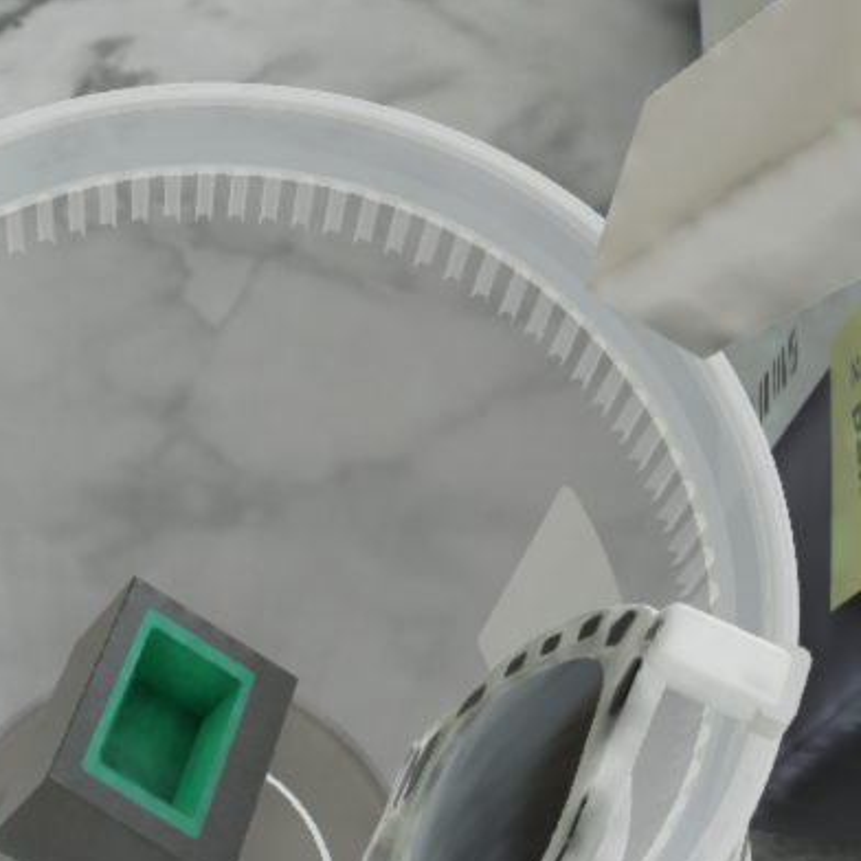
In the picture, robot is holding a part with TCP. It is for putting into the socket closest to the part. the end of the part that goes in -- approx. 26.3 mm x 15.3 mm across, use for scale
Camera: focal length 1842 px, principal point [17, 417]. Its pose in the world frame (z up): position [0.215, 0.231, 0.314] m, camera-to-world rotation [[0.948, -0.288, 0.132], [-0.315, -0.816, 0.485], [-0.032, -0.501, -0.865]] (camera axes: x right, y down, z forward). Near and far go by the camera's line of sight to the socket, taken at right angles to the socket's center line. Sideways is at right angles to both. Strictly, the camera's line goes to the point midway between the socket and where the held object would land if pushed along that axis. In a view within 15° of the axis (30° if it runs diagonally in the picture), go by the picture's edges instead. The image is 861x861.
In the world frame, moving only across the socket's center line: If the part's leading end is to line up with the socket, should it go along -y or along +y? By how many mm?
-y, 0.2 mm
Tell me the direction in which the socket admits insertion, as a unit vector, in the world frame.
[-0.46, 0.00, -0.89]
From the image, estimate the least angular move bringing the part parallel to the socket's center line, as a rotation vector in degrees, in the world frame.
[-14, 11, 7]
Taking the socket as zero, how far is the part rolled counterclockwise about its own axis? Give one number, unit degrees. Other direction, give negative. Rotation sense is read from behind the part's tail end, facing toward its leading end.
5
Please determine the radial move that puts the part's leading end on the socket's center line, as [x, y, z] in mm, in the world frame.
[-0.4, -0.2, 0.2]
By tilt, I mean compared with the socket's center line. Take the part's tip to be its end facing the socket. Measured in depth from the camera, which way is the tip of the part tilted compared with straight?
Away from the camera
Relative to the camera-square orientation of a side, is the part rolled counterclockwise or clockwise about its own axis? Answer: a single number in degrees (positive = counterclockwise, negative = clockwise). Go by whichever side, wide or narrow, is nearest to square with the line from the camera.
31
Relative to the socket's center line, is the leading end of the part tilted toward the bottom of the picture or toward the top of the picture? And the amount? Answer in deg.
up, 9 degrees
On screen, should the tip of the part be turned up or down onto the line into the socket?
down
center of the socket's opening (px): [172, 719]
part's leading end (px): [672, 227]
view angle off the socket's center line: 41 degrees
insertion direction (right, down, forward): [-0.41, 0.58, 0.70]
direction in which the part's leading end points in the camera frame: [-0.31, 0.32, 0.90]
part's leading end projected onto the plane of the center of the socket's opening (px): [173, 717]
